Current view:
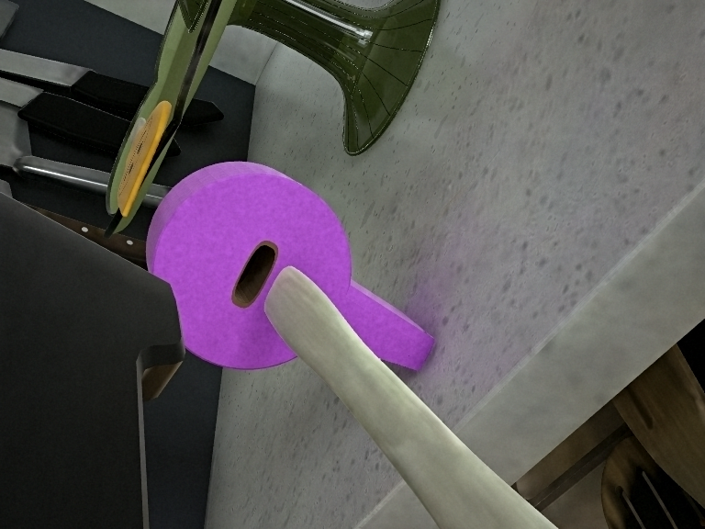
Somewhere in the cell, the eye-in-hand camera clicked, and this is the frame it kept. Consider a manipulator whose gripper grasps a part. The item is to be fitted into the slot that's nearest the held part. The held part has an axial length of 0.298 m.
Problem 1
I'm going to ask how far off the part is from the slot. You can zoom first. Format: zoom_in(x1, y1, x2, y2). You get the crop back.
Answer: zoom_in(230, 220, 370, 360)
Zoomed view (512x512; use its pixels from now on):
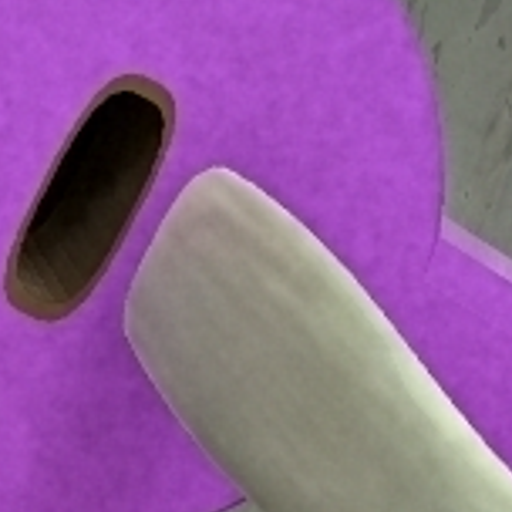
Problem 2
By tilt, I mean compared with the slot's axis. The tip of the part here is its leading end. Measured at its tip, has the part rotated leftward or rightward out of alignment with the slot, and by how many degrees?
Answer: Leftward, 3.1°
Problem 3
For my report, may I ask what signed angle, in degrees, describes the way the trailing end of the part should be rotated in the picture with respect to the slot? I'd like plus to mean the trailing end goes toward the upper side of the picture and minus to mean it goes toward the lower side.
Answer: +3.2°
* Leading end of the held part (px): [172, 243]
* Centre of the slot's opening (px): [90, 198]
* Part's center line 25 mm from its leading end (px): [244, 327]
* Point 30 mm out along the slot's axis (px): [146, 274]
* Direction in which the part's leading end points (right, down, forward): [-0.33, -0.27, 0.91]
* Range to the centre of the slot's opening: 30.6 cm
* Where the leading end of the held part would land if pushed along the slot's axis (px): [135, 197]
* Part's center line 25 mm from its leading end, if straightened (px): [228, 313]
